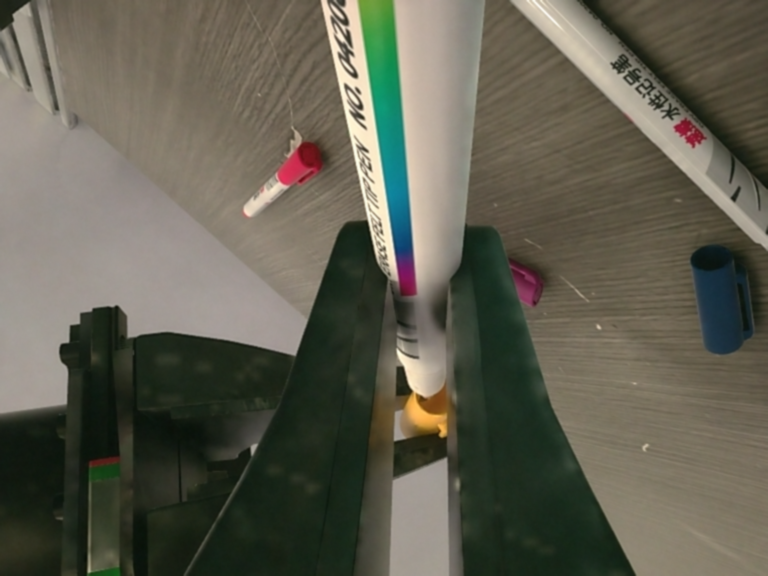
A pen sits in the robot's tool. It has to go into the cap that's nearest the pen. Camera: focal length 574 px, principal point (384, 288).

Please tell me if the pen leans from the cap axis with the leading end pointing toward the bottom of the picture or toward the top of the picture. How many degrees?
Down, 0.8°
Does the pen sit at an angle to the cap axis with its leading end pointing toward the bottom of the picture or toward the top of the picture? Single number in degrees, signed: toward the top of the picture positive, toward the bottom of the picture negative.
-0.8
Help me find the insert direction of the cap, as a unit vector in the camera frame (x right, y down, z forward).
[-0.05, 0.39, 0.92]
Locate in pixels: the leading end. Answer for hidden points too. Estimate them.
(427, 394)
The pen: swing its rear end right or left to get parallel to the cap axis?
Right
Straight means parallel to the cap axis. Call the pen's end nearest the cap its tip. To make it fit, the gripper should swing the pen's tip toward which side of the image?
Left
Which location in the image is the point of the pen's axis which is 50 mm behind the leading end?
(423, 321)
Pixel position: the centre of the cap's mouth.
(436, 394)
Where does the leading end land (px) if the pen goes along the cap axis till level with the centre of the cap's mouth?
(426, 395)
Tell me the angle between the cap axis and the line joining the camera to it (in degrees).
14.7°
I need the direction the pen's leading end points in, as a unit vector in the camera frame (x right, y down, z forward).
[0.08, 0.40, 0.91]
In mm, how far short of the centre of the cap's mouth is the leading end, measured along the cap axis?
Hard to tell when looking along the axis: roughly 0 to 6 mm. A side view would help.
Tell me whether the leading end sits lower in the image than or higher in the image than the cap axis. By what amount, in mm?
0 mm
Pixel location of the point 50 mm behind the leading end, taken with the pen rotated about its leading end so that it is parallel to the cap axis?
(464, 325)
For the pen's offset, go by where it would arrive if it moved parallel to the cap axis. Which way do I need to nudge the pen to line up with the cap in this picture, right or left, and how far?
Right, 2 mm
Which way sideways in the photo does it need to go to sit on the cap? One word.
right
